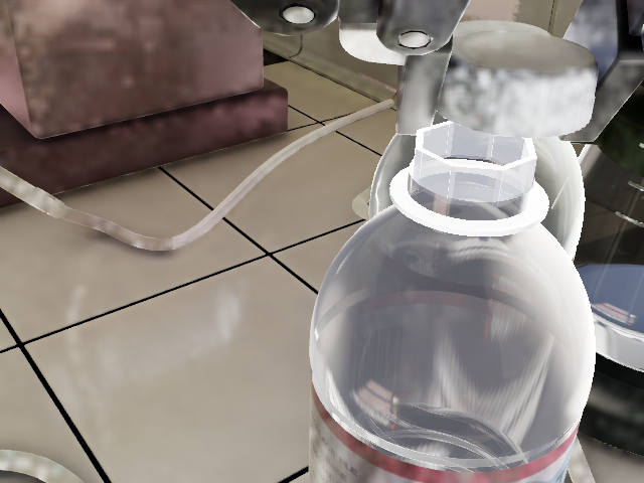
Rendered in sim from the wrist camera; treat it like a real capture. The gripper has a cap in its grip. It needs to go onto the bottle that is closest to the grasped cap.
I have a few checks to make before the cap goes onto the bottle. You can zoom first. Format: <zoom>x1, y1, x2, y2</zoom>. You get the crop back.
<zoom>274, 0, 644, 370</zoom>
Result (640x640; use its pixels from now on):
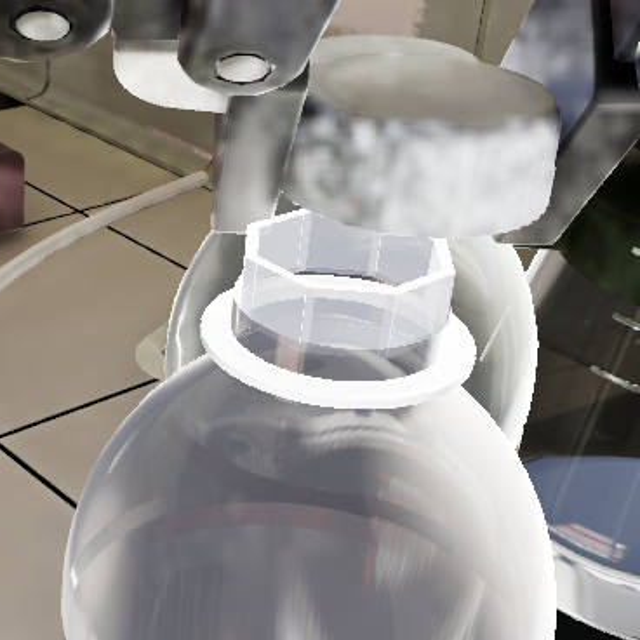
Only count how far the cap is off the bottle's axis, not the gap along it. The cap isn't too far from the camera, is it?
Yes, it is.
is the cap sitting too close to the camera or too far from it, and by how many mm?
too far from the camera, 2.6 mm
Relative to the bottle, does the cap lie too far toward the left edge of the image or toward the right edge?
It lies too far toward the right edge.
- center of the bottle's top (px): (347, 247)
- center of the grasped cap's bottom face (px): (407, 187)
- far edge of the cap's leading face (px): (412, 144)
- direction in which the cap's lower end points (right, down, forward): [-0.02, 0.86, 0.51]
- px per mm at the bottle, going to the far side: 3.5
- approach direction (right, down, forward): [-0.02, 0.85, 0.52]
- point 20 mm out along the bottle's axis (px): (371, 72)
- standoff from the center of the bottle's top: 6.9 mm
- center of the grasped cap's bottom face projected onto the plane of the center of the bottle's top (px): (398, 244)
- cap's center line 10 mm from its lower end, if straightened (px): (421, 99)
